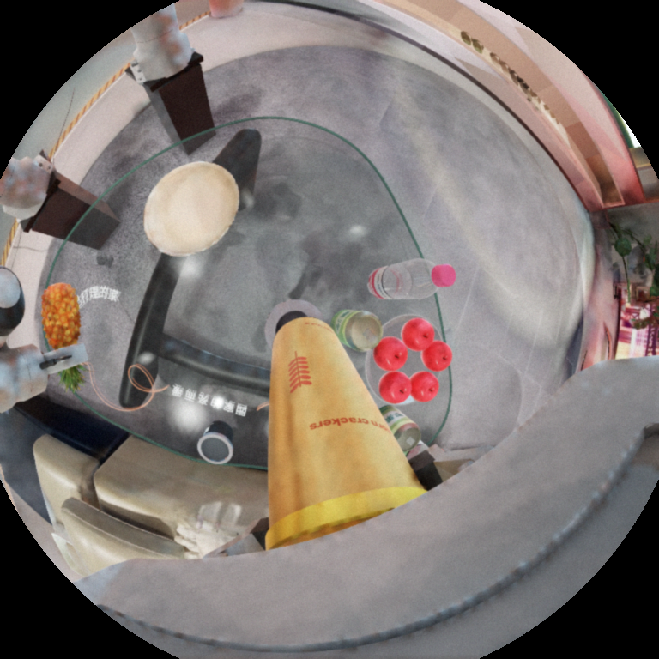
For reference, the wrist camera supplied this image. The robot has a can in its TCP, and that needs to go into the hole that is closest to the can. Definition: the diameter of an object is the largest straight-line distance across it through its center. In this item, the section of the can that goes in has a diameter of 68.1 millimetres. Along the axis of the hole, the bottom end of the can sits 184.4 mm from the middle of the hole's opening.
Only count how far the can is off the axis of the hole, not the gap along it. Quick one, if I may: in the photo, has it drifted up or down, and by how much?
Up, 3.9 mm
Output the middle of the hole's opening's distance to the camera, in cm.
43.8 cm
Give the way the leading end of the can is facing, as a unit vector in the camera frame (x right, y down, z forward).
[-0.18, -0.34, 0.92]
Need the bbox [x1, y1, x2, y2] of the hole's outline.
[275, 310, 316, 351]
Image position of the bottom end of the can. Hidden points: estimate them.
(305, 348)
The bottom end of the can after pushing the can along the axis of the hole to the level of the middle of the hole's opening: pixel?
(289, 329)
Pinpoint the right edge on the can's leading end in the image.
(338, 347)
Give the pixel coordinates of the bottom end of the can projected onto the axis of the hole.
(316, 351)
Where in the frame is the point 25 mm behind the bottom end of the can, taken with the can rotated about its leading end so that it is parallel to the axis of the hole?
(309, 353)
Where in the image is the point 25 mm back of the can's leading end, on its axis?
(308, 359)
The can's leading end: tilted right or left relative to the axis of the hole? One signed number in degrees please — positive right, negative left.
3
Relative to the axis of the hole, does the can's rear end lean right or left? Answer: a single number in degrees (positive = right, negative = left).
-3
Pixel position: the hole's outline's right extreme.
(316, 330)
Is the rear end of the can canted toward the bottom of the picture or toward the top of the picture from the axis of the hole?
down
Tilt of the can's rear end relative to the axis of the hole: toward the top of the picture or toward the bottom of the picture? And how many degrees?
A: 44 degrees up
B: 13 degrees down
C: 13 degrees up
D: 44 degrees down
B
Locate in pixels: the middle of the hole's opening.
(296, 331)
